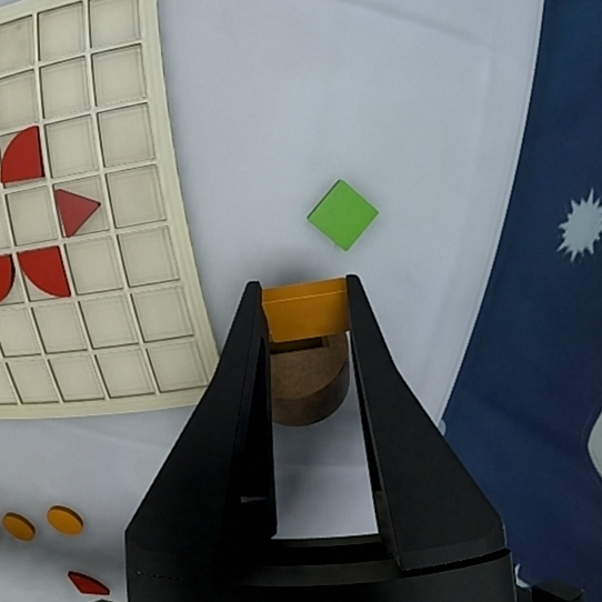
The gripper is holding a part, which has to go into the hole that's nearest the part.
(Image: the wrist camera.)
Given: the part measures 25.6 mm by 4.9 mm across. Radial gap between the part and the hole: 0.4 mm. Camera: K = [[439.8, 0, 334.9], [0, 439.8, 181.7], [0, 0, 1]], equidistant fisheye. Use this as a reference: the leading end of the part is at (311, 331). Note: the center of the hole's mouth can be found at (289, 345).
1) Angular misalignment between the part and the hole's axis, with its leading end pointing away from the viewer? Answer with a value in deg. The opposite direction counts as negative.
6
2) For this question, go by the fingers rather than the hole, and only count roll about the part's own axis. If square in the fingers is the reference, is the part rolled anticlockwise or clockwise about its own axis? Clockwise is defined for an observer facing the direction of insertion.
Anticlockwise
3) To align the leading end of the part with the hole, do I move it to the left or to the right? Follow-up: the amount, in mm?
8.9 mm left
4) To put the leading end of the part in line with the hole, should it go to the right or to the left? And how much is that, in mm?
8.9 mm left
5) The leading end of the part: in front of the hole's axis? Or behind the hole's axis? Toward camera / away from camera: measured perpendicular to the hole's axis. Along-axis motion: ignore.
In front
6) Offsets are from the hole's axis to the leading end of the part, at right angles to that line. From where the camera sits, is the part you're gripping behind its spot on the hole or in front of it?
In front
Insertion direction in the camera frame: [0.04, 0.79, 0.61]
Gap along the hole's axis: 26.8 mm
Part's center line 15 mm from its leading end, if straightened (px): (307, 304)
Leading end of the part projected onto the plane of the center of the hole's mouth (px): (317, 368)
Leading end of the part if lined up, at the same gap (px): (279, 306)
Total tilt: 6°
